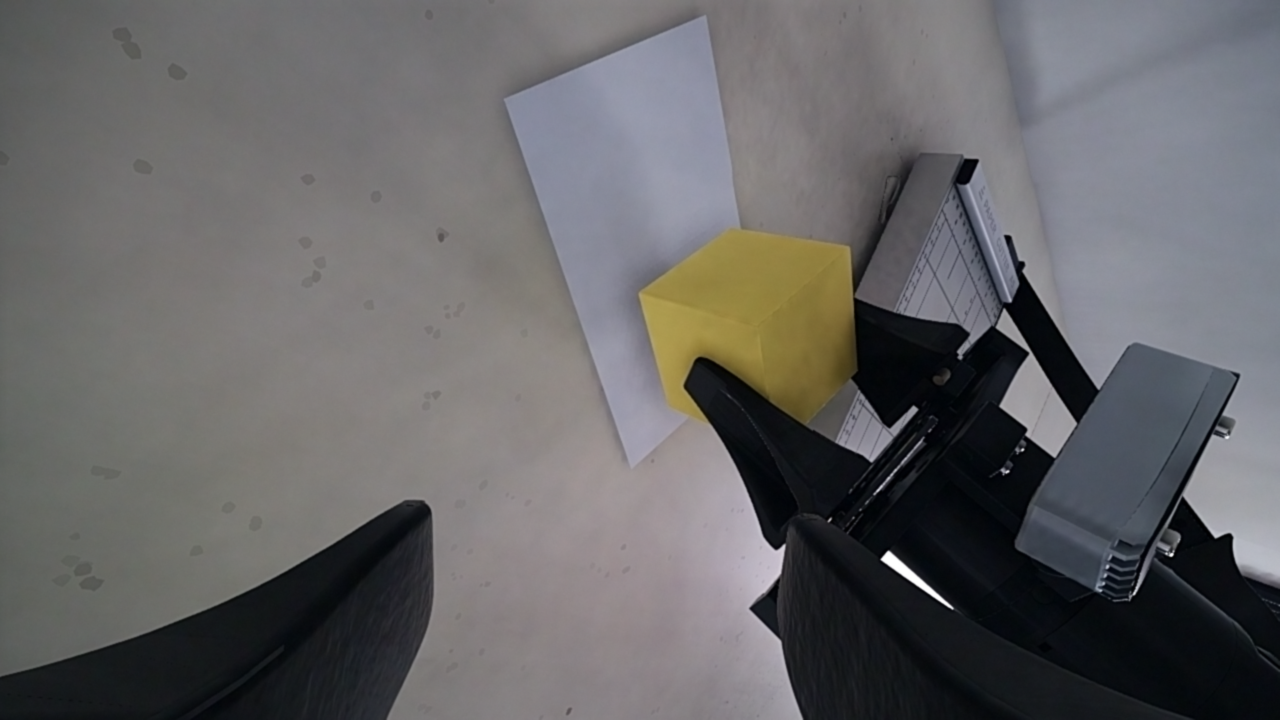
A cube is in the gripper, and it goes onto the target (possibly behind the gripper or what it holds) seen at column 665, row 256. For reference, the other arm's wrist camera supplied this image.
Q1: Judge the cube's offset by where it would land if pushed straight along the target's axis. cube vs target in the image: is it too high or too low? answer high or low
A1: low
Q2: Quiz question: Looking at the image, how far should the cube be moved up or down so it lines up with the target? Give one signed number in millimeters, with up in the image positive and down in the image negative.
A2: +23 mm
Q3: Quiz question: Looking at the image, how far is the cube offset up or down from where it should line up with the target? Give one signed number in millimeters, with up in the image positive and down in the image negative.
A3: -23 mm
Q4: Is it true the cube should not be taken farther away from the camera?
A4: Yes
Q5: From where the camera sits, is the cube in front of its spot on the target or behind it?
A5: behind
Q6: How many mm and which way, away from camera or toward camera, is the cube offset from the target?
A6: 10 mm away from the camera.
